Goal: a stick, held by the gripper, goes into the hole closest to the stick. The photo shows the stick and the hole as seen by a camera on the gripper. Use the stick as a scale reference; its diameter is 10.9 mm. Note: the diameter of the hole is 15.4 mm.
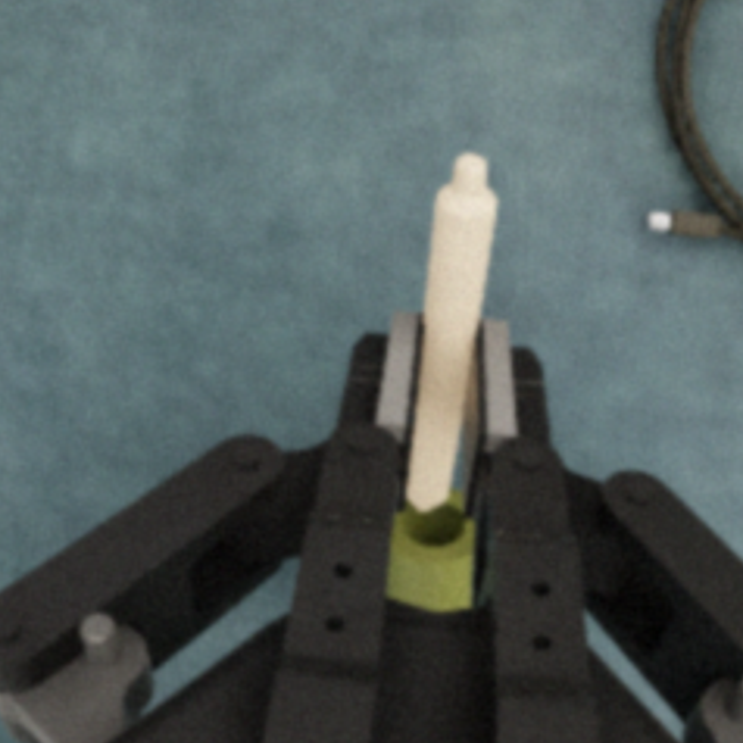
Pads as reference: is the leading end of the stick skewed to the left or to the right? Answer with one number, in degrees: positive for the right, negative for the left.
0
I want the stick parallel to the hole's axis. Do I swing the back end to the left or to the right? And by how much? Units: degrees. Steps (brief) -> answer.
Leading end at [423, 506]
50 mm back along its center line: [444, 363]
If it were straight, that would be at [427, 344]
The difference has a component of 18.0 px to the right
At about 4.77 px/mm, that's 18.0 / 4.77 = 3.8 mm
Its back end leans asin(3.8 / 50) = 4° that way, so its leading end points to the left
Answer: left, 4°
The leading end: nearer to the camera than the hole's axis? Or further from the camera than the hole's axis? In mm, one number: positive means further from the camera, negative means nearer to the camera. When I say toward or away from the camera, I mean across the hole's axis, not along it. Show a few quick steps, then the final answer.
Leading end at [423, 506], hole at [434, 523]
Gap along the axis ≈ 2.1 mm
Pushed straight in, it lands at [423, 512]
Its miss has a component of 11.0 px further from the camera
Scale that way ≈ 2.95 px/mm
Offset = 11.0 / 2.95 = 3.7 mm
Answer: +3.7
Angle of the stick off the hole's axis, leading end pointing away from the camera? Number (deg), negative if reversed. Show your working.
Leading end at [423, 506]
50 mm back along its center line: [444, 363]
If it were straight, that would be at [427, 344]
The difference has a component of 17.0 px nearer to the camera
At about 2.86 px/mm, that's 17.0 / 2.86 = 5.9 mm
Its back end leans asin(5.9 / 50) = 7° that way, so its leading end points further from the camera
Answer: +7
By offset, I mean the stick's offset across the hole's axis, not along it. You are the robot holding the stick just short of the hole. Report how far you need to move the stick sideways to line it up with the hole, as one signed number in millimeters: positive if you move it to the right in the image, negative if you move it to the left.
+2.8 mm
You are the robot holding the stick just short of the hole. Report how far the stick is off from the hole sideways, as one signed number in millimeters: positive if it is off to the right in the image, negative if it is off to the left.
-2.8 mm
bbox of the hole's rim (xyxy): [402, 500, 466, 547]
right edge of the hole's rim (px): [466, 524]
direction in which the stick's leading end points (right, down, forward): [-0.03, 0.80, 0.60]
